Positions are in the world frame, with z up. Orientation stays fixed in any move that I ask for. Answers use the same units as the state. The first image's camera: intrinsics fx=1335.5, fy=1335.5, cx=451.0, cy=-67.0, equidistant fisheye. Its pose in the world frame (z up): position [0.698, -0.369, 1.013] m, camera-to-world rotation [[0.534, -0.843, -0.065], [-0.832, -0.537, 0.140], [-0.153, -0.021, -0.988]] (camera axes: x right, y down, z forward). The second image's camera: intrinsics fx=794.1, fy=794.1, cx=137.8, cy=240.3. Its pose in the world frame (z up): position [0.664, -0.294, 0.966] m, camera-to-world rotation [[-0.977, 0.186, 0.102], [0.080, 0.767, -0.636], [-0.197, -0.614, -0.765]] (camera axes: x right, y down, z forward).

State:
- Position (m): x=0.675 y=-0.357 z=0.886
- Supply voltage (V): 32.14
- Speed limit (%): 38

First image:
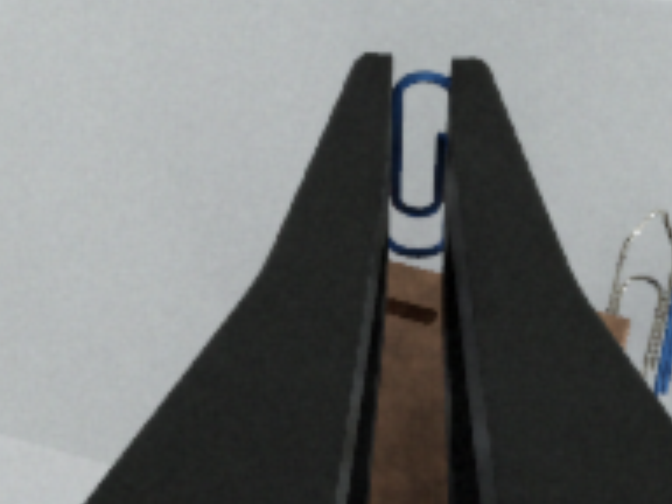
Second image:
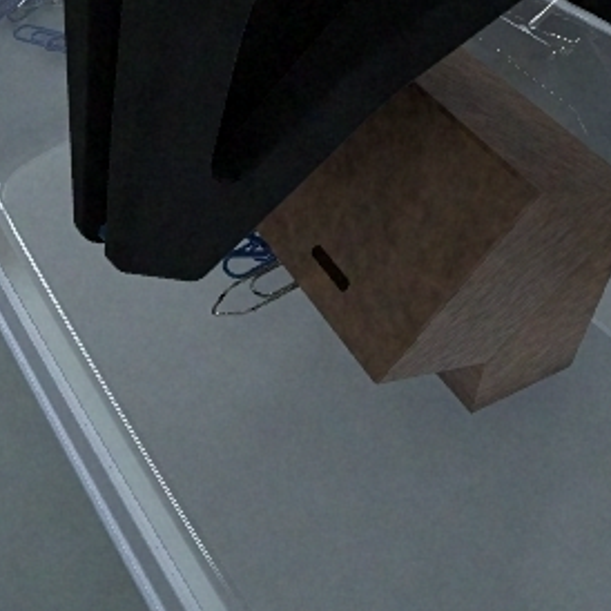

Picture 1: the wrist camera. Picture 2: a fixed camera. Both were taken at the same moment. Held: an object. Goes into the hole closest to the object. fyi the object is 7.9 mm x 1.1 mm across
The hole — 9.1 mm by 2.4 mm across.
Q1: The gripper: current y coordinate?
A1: -0.357

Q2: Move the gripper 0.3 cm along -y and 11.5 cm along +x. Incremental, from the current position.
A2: x=0.115 y=-0.003 z=0.000
